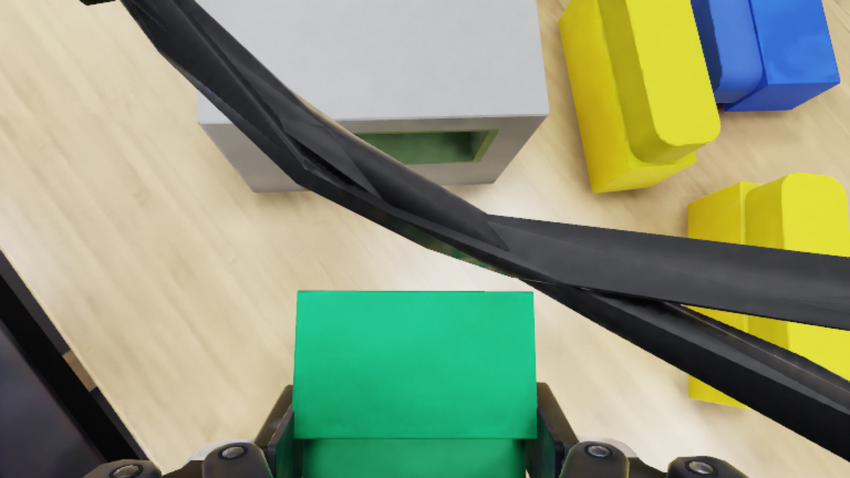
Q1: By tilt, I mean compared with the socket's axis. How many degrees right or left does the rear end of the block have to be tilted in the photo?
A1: 4° right.
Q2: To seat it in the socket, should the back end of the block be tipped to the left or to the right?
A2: right
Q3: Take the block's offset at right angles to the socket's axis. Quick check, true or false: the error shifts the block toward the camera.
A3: True
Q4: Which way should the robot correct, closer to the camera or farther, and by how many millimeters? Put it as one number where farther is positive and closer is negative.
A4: +32.8 mm
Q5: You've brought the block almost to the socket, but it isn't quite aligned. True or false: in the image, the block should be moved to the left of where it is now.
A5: True
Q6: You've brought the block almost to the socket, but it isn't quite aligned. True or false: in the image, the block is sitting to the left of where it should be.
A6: False
